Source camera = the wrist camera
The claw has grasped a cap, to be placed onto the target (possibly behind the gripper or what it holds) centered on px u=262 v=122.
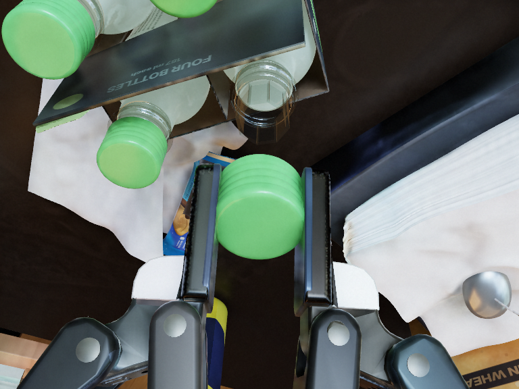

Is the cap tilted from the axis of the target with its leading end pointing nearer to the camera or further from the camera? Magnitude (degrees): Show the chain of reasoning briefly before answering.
If it were straight, the cap would be seen about 41° from end-on
It's seen about 38° from end-on
Its rear end leans 41 - 38 = 3° nearer to the camera, so its leading end points further from the camera
Final answer: Further, 3 degrees
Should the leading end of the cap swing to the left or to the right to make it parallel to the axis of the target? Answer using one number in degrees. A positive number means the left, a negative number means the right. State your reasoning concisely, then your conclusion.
Leading end at (259, 188)
10 mm back along its center line: (259, 210)
If it were straight, that would be at (258, 211)
The difference has a component of 0.5 px to the right
At about 3.6 px/mm, that's 0.5 / 3.6 = 0.1 mm
Its rear end leans asin(0.1 / 10) = 1° that way, so its leading end points to the left
Final answer: -1
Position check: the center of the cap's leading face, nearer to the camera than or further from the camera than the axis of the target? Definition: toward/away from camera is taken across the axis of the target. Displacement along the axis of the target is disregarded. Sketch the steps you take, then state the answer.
Leading end at (259, 188), target at (262, 122)
Gap along the axis ≈ 42.2 mm
Pushed straight on, it lands at (263, 112)
Its miss has a component of 10.6 px nearer to the camera
Scale that way ≈ 2.34 px/mm
Offset = 10.6 / 2.34 = 4.5 mm
Final answer: Nearer
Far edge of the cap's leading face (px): (258, 220)
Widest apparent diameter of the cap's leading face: 87 px
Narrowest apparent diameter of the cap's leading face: 68 px
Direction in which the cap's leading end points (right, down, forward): [0.01, -0.62, 0.78]
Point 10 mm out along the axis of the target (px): (261, 138)
